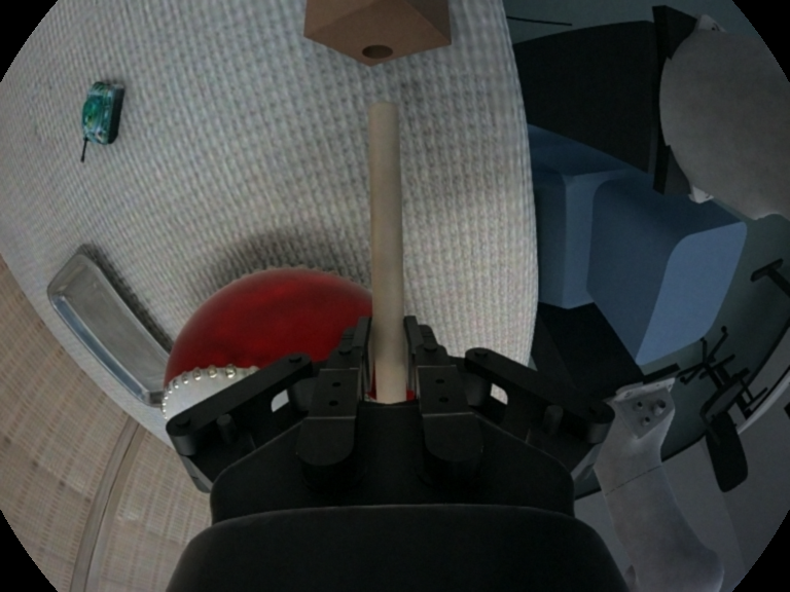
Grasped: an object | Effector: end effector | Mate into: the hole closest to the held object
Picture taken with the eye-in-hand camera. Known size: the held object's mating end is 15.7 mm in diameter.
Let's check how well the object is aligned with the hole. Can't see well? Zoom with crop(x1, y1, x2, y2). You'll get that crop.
crop(300, 0, 510, 210)
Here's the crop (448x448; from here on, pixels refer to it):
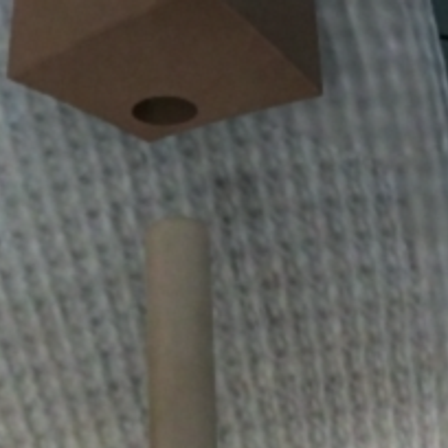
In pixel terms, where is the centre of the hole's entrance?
(164, 111)
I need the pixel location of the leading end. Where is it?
(177, 227)
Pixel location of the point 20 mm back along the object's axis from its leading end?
(179, 299)
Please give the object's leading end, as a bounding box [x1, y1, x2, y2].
[146, 212, 207, 240]
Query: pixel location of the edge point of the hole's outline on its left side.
(131, 112)
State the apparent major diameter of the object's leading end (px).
62
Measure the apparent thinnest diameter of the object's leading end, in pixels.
27
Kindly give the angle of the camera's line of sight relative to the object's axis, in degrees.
61.7
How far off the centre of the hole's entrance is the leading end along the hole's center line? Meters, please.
0.0346 m
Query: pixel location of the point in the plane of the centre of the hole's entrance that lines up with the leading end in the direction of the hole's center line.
(175, 109)
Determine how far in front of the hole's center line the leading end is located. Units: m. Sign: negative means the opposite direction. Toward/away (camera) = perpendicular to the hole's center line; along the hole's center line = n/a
0.0009
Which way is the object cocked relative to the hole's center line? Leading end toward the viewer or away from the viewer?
Away
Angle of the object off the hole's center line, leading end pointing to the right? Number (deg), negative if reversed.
-0.4
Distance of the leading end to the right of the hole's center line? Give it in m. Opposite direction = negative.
0.0028
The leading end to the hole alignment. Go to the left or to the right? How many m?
0.0028 m left
